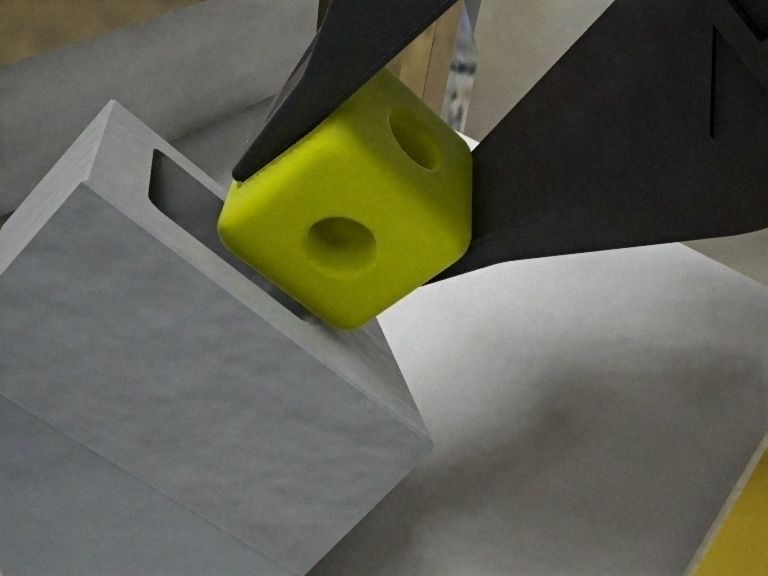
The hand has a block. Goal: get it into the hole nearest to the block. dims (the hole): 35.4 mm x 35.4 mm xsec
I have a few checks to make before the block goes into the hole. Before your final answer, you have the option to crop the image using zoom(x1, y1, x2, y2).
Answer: zoom(90, 90, 470, 470)
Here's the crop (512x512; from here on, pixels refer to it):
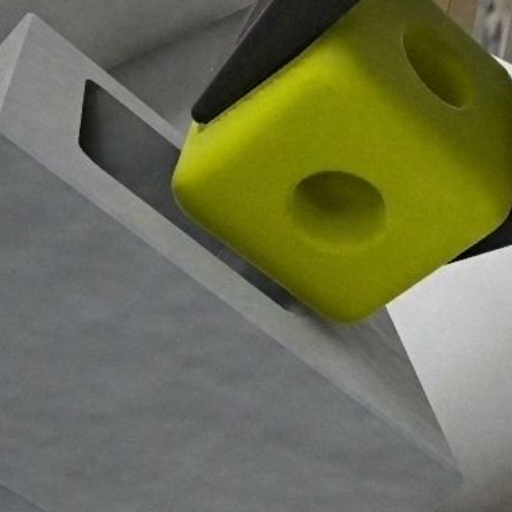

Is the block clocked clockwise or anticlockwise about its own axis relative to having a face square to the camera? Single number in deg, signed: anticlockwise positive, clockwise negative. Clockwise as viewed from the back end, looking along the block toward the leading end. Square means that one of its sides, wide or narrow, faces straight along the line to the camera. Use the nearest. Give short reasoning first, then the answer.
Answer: Across its leading end, its midline runs from (184, 130) to (354, 263)
Square to the camera, that would run from (200, 111) to (343, 286)
So it's rolled about 22° anticlockwise
Answer: 22

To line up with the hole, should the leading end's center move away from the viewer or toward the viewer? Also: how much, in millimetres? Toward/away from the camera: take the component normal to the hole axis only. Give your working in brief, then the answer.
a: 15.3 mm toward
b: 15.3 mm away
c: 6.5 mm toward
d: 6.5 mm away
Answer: Leading end at (272, 199), hole at (186, 190)
Gap along the axis ≈ 6.0 mm
Pushed straight in, it lands at (245, 229)
Its miss has a component of 10.4 px away from the viewer
Scale that way ≈ 1.61 px/mm
Offset = 10.4 / 1.61 = 6.5 mm
Answer: c

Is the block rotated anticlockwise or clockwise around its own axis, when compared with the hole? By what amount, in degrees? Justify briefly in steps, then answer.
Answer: Across its leading end, its midline runs from (184, 130) to (354, 263)
Matched to the hole, that would run from (185, 129) to (354, 264)
So it's rolled about 1° anticlockwise
Answer: Anticlockwise, 1 degree

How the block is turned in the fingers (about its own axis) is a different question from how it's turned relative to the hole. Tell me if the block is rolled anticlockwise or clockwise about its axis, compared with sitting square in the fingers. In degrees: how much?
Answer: Anticlockwise, 2 degrees

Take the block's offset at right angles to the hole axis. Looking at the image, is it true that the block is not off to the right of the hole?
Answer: No

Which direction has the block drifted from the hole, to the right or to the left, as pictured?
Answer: It has drifted to the right.

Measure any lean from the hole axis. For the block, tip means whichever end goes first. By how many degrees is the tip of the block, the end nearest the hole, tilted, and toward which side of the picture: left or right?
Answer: 6° to the left

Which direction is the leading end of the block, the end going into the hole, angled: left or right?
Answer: left

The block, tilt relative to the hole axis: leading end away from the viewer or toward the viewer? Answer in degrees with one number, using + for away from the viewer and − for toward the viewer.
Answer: 23

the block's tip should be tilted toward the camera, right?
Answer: yes
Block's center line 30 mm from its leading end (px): (422, 78)
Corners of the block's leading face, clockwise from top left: (207, 67), (365, 196), (342, 339), (157, 204)
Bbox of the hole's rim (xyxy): [77, 74, 297, 319]
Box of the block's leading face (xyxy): [157, 67, 365, 339]
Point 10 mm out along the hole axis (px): (234, 137)
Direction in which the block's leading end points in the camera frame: [-0.70, 0.49, 0.52]
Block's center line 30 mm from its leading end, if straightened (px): (417, 44)
